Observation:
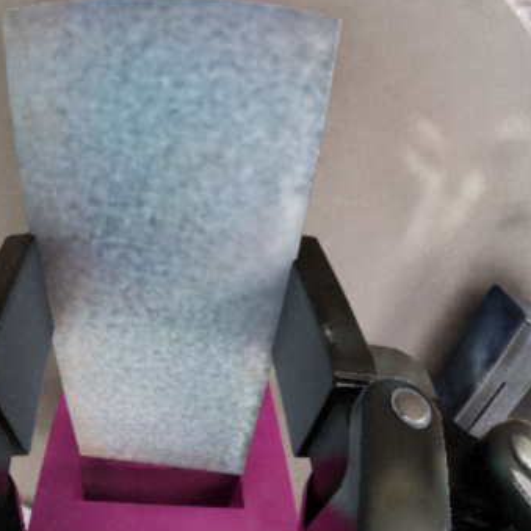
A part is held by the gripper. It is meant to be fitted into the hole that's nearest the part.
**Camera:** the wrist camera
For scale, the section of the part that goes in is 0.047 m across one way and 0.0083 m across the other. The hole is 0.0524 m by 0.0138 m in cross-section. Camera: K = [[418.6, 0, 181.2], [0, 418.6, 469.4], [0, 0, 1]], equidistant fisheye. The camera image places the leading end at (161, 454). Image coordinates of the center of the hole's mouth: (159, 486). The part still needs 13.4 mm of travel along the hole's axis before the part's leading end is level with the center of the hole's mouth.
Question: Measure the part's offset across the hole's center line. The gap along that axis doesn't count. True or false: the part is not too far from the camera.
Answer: False
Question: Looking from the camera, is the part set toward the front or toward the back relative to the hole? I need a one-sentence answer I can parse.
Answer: It is set toward the back.
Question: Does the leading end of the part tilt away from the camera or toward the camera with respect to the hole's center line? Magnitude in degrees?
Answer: Away, 4°
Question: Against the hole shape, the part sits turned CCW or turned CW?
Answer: CW
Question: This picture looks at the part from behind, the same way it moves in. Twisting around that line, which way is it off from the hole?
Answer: Clockwise.
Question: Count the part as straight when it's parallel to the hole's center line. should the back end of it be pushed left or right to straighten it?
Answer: right
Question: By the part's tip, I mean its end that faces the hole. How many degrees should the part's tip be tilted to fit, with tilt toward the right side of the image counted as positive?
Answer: -3°
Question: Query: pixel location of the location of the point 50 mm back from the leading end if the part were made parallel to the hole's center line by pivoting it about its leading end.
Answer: (178, 298)
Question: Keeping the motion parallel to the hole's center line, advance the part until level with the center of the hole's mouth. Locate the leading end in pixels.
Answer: (159, 482)
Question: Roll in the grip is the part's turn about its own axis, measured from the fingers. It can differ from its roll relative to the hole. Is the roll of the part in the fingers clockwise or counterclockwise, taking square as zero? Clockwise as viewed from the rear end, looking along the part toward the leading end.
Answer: Clockwise
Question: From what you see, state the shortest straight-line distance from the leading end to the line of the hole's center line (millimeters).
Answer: 1.6 mm
